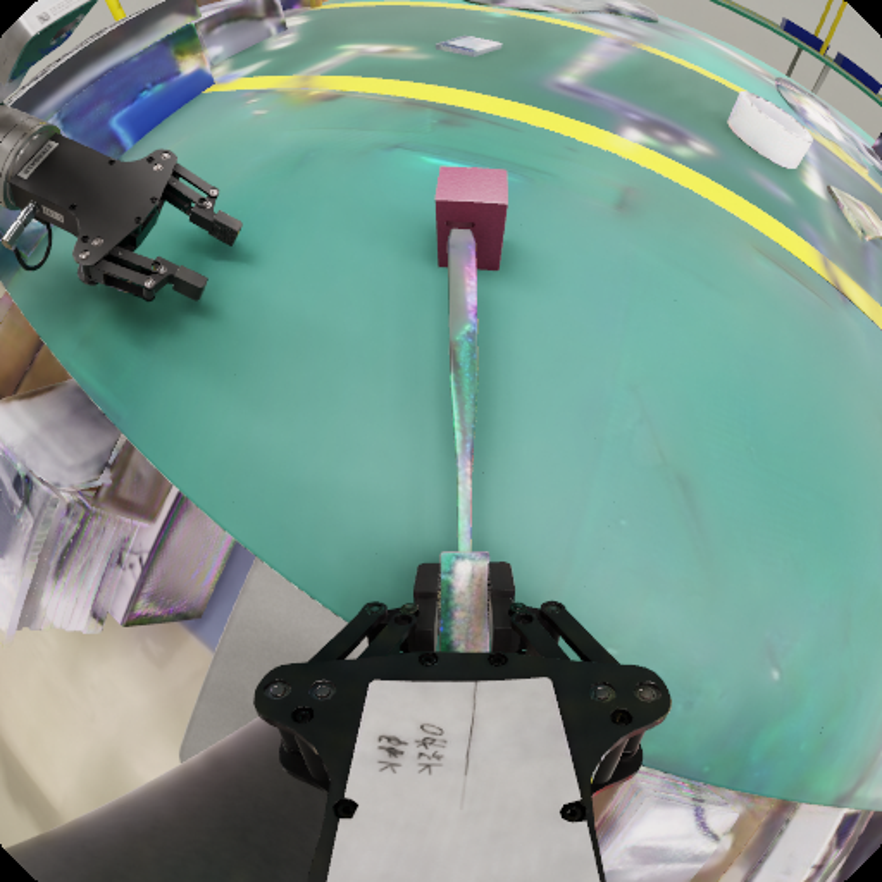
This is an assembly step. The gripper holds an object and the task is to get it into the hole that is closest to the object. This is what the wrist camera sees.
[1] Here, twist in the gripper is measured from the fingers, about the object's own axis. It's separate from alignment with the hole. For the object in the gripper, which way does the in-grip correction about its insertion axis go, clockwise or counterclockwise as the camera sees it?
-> counterclockwise

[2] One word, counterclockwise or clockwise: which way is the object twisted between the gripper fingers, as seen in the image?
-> clockwise

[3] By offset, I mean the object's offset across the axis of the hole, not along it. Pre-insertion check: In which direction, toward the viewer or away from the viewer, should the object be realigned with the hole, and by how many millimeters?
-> Away from the viewer, 2.2 mm

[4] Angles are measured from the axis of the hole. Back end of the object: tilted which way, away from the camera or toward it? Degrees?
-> Away from the camera, 4°

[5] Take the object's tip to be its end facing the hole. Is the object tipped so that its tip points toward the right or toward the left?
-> Its tip points toward the left.
